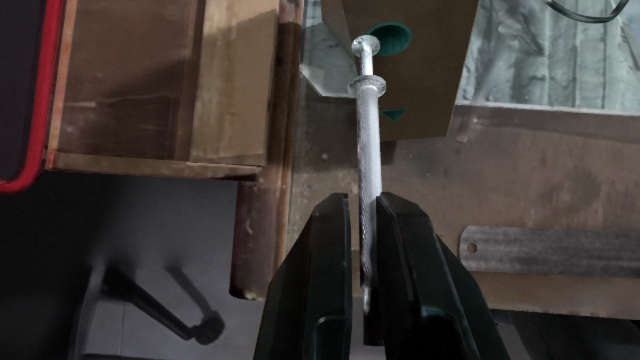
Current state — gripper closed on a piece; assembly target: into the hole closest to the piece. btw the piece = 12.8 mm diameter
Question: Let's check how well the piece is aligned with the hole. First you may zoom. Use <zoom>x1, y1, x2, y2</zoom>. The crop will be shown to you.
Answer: <zoom>280, 0, 470, 190</zoom>
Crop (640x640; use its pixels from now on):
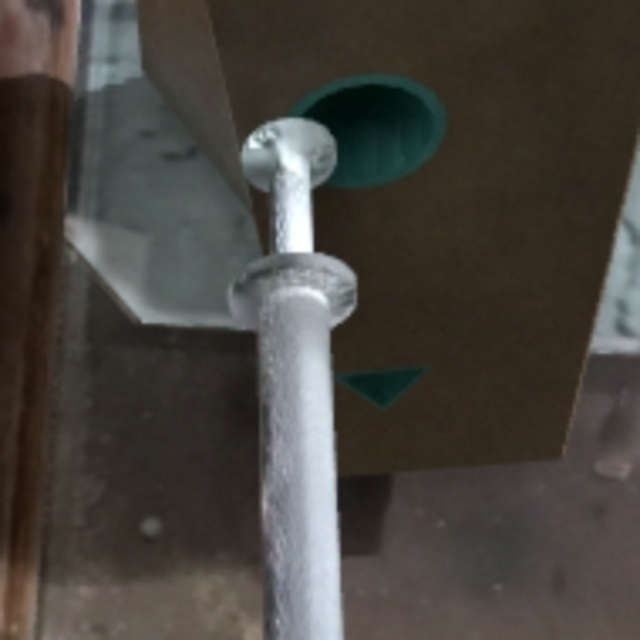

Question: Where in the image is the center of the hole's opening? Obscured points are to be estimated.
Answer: (362, 135)

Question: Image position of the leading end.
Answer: (288, 151)

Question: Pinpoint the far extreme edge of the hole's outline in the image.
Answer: (361, 180)

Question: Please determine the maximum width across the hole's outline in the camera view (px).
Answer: 144

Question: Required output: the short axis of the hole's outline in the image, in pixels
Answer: 94

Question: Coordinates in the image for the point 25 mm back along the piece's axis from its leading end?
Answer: (294, 357)

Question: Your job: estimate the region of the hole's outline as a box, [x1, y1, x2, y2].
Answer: [292, 84, 432, 180]

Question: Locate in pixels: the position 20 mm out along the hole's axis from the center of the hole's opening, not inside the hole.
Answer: (370, 298)

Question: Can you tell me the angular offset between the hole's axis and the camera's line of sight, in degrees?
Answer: 50

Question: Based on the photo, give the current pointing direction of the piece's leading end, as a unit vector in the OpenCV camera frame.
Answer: [0.02, -0.95, 0.33]

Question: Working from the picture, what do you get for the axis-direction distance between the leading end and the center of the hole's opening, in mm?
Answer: 1.5

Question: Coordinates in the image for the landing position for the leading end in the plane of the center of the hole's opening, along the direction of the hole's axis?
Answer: (288, 140)
